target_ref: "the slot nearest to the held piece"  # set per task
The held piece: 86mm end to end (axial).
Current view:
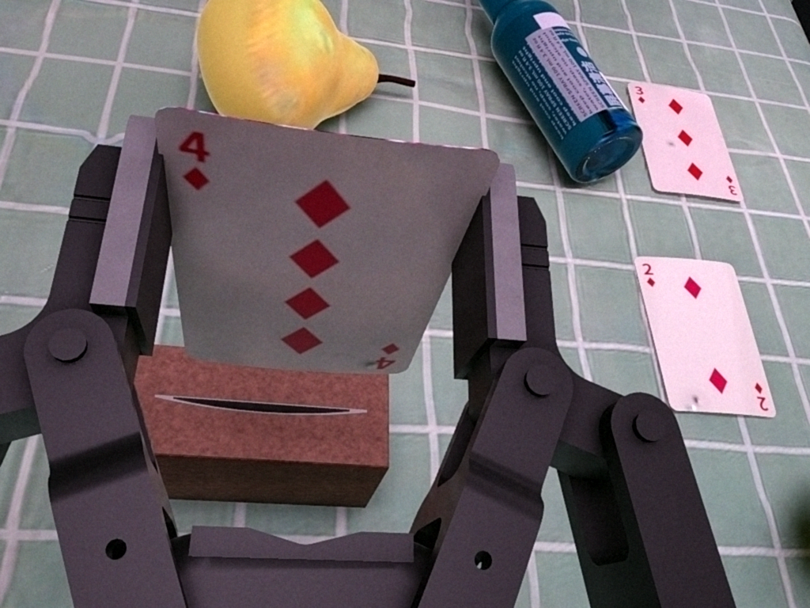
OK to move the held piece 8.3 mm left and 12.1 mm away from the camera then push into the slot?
Yes. It's already straight, so go ahead.

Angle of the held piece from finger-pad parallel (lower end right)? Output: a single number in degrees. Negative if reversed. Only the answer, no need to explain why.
0
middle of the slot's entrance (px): (263, 407)
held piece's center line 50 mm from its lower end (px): (315, 259)
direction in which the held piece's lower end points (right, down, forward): [-0.19, 0.51, 0.84]
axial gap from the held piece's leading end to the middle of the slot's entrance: 58.0 mm
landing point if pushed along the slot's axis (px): (283, 445)
